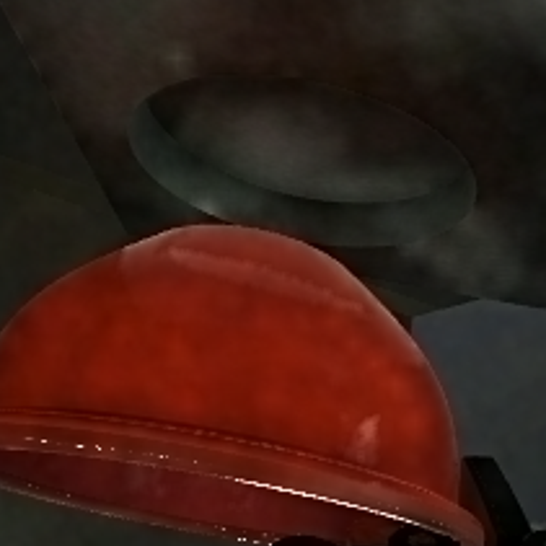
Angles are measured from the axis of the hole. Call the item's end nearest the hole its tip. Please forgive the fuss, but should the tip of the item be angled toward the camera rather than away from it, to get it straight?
Yes
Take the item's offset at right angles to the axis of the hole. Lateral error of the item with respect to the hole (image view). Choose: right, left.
Left
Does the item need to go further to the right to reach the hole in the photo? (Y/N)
Y
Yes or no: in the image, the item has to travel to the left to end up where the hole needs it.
No
